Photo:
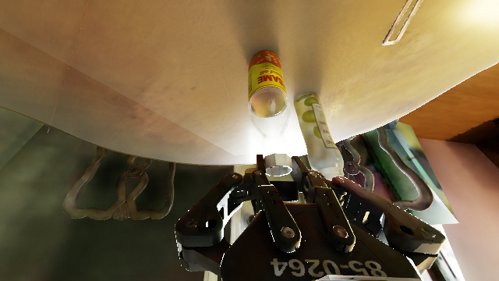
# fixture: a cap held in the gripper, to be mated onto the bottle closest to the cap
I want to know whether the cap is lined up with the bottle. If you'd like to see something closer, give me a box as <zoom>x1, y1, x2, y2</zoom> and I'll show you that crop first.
<zoom>240, 120, 340, 220</zoom>
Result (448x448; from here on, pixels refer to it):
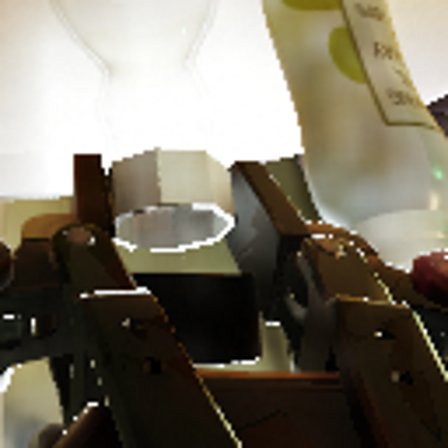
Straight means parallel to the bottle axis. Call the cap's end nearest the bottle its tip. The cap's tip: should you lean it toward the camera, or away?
away
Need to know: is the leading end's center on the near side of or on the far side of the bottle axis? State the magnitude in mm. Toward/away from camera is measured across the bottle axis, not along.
0 mm
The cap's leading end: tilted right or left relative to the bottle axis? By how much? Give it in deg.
5 degrees right
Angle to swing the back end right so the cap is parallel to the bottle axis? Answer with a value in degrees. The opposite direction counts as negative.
5
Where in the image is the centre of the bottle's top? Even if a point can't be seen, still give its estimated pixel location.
[170, 229]
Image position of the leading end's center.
[174, 272]
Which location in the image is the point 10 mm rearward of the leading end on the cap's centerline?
[176, 319]
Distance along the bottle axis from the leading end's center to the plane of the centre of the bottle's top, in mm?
10 mm
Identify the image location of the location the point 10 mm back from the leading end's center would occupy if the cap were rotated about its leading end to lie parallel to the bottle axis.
[180, 317]
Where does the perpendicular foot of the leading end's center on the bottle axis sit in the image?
[176, 271]
